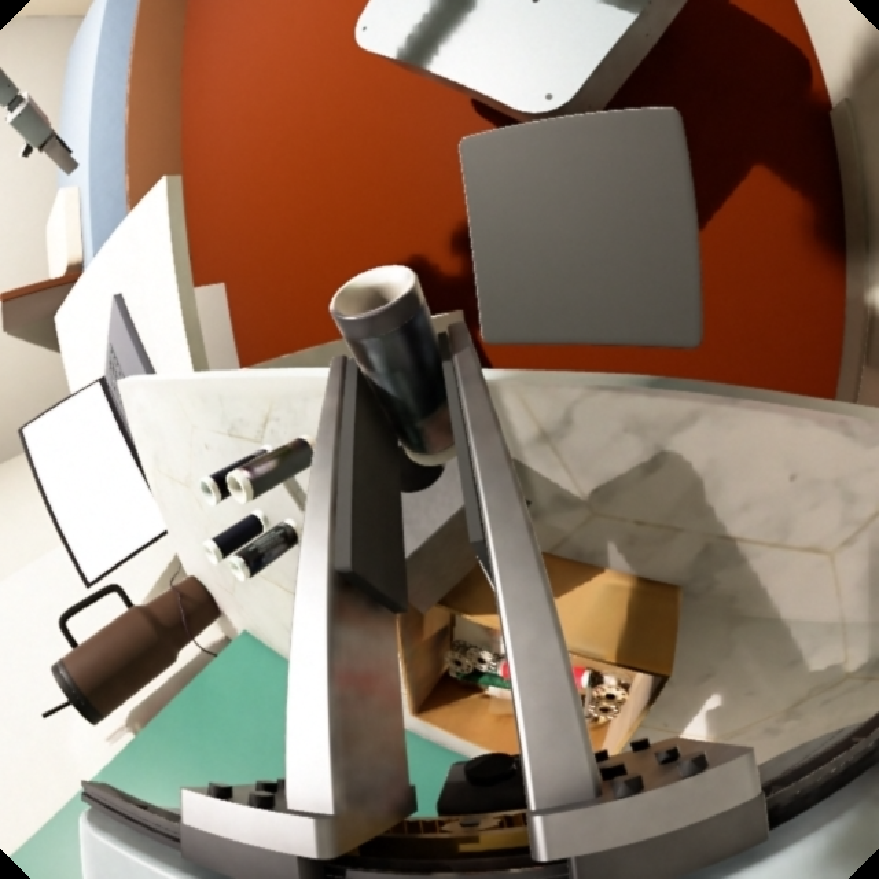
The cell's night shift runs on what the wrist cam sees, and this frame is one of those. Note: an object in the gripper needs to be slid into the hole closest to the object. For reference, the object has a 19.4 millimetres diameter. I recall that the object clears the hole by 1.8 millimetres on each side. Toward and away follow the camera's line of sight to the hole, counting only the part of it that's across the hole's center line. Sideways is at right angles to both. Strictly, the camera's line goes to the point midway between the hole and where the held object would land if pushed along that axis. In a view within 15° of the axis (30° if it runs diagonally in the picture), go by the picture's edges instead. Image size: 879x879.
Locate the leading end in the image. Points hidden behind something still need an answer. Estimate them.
[436, 438]

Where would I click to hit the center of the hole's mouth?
[414, 464]

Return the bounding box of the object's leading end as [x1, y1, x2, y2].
[404, 412, 468, 466]

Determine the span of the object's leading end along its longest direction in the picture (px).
66

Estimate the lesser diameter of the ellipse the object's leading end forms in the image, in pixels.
51

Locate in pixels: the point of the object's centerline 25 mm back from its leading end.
[410, 378]

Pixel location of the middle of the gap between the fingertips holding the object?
[414, 385]

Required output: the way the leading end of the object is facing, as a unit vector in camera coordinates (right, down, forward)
[0.25, 0.59, 0.77]

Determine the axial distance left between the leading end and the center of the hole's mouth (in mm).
22.7

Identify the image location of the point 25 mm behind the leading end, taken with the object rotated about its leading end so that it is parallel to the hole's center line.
[410, 376]

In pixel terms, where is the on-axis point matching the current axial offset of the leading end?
[392, 423]

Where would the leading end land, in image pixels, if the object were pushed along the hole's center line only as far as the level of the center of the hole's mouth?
[454, 480]

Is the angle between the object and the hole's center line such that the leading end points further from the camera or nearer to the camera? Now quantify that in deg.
2 degrees further

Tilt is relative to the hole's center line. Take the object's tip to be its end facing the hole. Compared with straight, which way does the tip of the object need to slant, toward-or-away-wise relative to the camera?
Toward the camera

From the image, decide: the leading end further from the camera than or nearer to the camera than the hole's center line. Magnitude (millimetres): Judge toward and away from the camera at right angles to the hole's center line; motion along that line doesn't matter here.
13.5 mm nearer

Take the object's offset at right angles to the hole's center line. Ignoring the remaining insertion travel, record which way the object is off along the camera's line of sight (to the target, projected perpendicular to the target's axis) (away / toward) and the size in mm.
Toward, 13.5 mm
